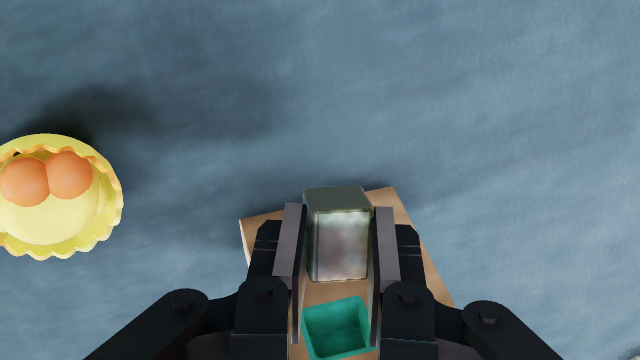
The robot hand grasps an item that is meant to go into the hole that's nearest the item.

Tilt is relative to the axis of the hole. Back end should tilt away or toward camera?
toward
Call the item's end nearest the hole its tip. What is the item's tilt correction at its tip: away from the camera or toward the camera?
The tip needs 20° away from the camera.
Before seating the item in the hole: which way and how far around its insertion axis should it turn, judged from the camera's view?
counterclockwise 5°
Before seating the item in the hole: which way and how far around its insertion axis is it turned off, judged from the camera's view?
clockwise 5°
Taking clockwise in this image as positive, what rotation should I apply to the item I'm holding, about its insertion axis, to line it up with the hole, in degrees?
-5°
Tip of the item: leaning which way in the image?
Left
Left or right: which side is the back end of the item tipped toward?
Right
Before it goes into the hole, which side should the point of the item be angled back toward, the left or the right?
It should be angled back toward the right.
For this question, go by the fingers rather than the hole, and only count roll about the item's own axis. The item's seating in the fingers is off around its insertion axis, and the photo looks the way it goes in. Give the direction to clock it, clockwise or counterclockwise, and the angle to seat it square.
clockwise, 12°
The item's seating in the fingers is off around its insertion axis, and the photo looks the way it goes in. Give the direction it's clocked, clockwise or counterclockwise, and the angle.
counterclockwise, 12°
